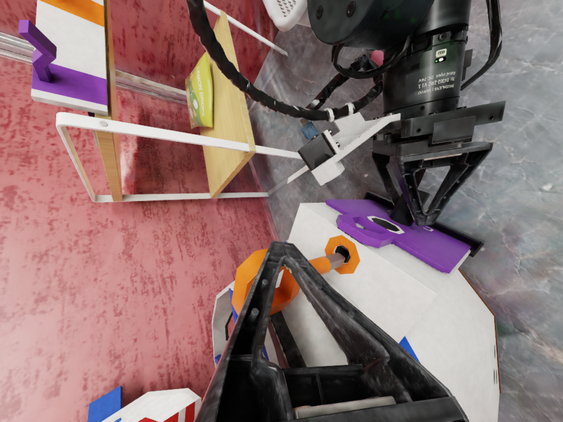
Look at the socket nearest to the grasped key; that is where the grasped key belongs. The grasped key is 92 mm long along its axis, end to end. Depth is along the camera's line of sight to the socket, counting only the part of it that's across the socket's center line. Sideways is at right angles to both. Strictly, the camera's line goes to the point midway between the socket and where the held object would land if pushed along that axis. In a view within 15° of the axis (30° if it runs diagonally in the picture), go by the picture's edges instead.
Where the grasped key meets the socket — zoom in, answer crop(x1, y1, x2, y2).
crop(290, 210, 390, 310)
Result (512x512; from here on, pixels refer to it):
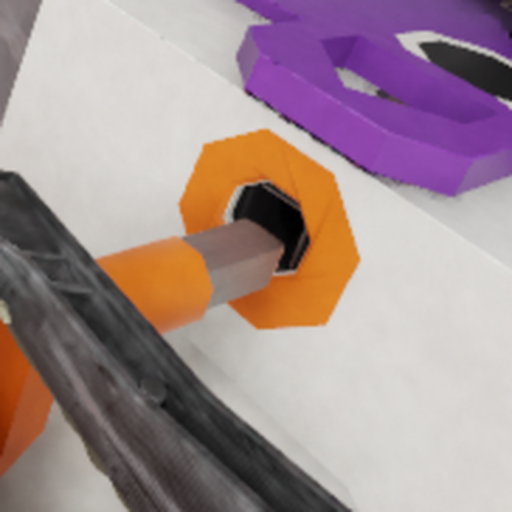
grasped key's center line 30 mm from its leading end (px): (141, 291)
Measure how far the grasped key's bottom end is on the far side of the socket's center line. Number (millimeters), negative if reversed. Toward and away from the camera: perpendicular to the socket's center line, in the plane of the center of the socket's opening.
-3
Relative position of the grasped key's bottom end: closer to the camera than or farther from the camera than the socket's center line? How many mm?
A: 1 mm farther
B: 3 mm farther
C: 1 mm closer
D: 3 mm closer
D
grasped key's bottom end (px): (266, 248)
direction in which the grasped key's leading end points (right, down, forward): [0.79, -0.05, 0.62]
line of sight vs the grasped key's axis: 37 degrees
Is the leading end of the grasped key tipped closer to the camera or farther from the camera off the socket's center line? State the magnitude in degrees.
closer, 1 degree
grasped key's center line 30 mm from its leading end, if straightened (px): (144, 291)
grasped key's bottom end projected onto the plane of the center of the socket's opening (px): (281, 243)
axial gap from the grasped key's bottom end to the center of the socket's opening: 4 mm
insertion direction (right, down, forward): [0.78, -0.04, 0.63]
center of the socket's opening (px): (262, 229)
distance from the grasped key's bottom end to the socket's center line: 4 mm
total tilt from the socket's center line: 1 degree
